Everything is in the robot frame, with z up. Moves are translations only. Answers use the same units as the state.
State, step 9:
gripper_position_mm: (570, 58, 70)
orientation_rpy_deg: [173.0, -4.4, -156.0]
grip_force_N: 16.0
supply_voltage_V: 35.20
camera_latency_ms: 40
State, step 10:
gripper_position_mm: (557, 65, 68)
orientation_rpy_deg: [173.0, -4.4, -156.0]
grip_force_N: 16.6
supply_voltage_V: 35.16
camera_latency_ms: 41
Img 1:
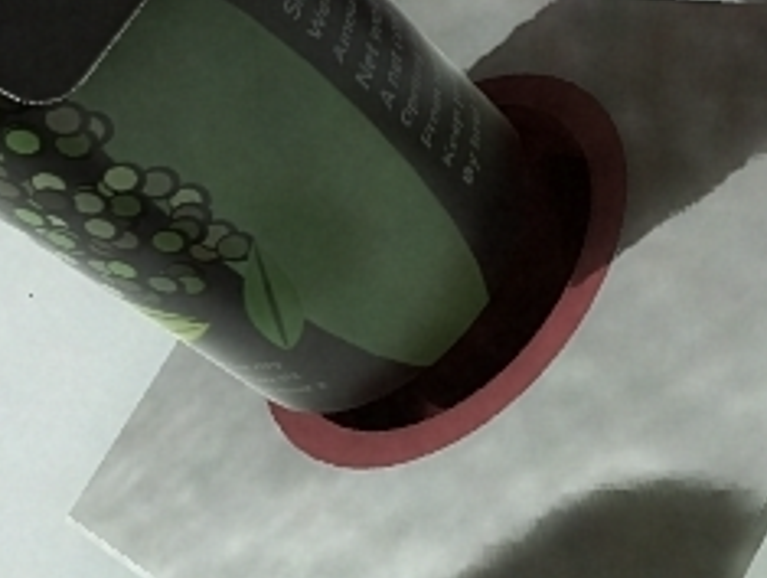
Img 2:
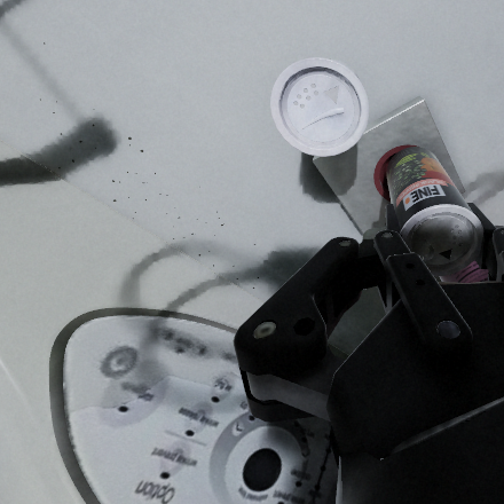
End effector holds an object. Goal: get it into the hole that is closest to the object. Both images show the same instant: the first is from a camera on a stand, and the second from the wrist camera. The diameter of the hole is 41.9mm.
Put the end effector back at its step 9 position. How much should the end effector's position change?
(13, -7, 2)
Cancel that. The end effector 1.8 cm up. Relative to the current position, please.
(0, 0, 18)
